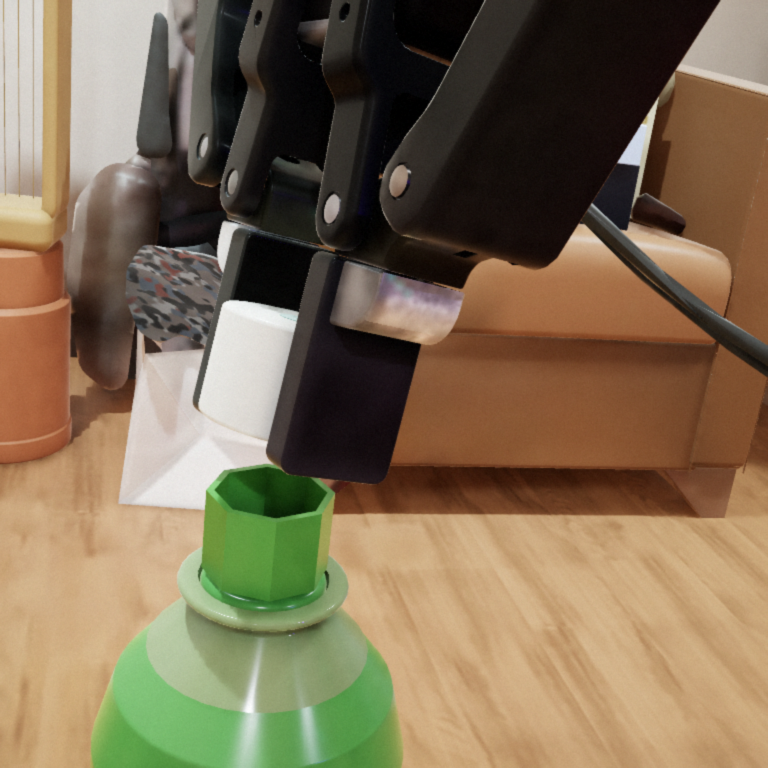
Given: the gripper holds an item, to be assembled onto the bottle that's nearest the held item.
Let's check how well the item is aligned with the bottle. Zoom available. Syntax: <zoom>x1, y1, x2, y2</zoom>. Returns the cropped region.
<zoom>150, 350, 400, 600</zoom>
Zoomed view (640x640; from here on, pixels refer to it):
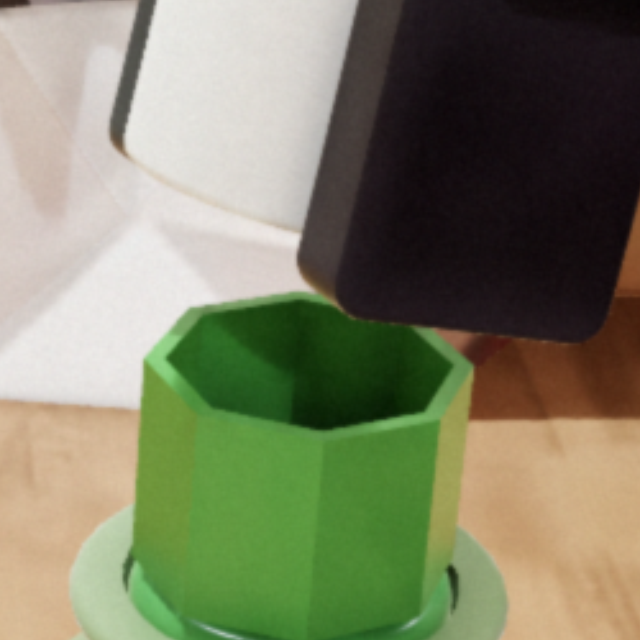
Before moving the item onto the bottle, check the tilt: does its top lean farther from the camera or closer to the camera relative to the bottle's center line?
Farther
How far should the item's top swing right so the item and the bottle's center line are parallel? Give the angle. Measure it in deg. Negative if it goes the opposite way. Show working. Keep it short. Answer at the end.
Leading end at (323, 196)
10 mm back along its center line: (356, 65)
If it were straight, that would be at (334, 68)
The difference has a component of 21.9 px right
At about 13.9 px/mm, that's 21.9 / 13.9 = 1.6 mm
Its top leans asin(1.6 / 10) = 9° that way, so its leading end points left
Answer: -9
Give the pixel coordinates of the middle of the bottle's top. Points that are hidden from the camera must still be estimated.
(311, 361)
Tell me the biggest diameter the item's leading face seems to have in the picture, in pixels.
411 px
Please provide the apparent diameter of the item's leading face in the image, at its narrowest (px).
85 px
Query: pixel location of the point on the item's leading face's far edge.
(321, 155)
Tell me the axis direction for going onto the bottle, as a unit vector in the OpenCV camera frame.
[-0.11, 0.93, 0.35]
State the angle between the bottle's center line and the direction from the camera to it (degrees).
63°
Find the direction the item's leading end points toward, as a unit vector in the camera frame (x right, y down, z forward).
[-0.26, 0.96, 0.14]
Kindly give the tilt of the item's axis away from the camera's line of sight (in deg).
78°
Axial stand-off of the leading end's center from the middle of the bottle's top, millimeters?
13.8 mm
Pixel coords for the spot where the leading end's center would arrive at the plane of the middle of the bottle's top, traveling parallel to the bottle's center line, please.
(308, 365)
